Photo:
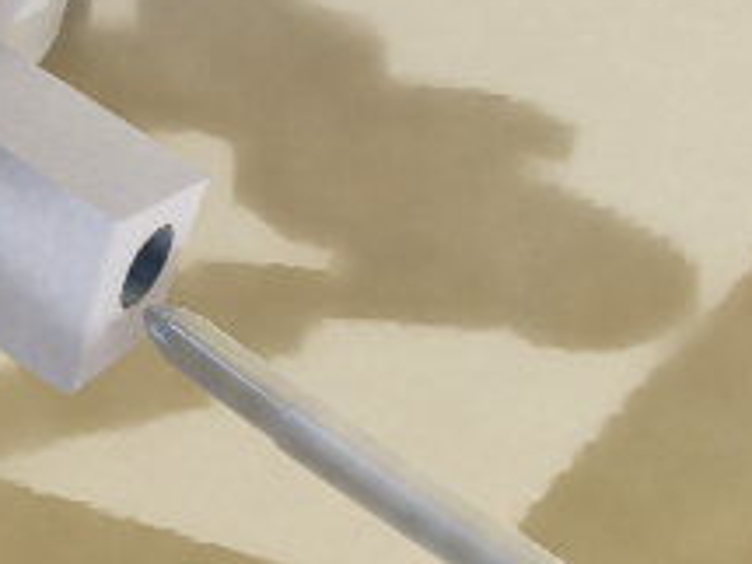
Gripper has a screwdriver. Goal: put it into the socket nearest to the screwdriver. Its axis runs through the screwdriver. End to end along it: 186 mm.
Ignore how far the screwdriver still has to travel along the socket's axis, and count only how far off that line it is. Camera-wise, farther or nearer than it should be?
Nearer

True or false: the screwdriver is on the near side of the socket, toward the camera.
True

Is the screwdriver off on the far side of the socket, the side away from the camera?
No

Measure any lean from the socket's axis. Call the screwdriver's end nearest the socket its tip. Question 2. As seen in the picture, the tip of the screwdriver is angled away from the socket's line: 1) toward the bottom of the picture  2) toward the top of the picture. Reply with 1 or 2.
2

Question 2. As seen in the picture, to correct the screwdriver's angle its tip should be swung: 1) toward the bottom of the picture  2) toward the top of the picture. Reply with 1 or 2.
1

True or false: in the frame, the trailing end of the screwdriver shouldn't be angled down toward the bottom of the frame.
True

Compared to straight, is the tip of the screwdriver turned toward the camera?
No

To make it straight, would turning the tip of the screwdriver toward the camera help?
Yes

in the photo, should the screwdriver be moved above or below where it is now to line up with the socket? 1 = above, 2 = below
1
